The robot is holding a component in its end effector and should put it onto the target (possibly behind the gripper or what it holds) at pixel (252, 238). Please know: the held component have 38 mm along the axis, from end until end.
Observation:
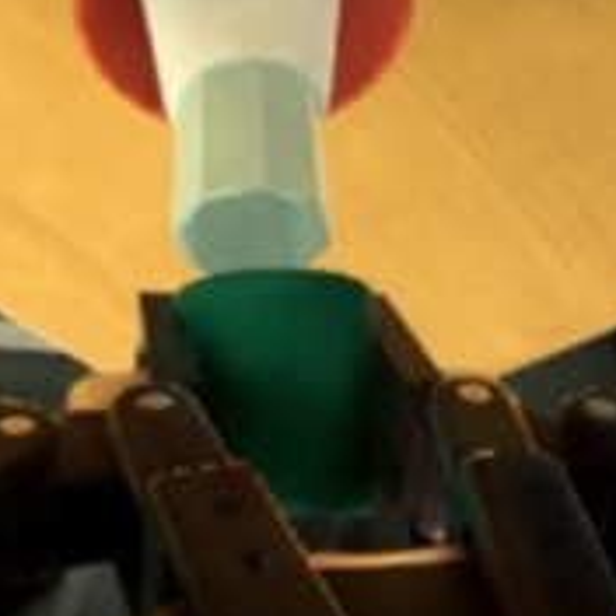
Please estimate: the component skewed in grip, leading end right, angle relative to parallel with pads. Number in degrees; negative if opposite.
1.7
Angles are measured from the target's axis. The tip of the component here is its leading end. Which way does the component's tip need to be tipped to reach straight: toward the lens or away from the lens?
Away from the lens, by 22.3°.
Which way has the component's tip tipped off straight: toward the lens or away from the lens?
Toward the lens, by 22.3°.
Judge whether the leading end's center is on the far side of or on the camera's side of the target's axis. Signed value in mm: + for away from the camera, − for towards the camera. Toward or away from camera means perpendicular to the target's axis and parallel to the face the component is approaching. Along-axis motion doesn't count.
-0.3
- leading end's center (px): (274, 291)
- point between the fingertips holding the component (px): (257, 341)
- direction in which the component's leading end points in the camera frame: [0.03, -0.95, 0.31]
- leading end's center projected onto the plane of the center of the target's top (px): (271, 236)
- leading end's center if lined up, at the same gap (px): (253, 292)
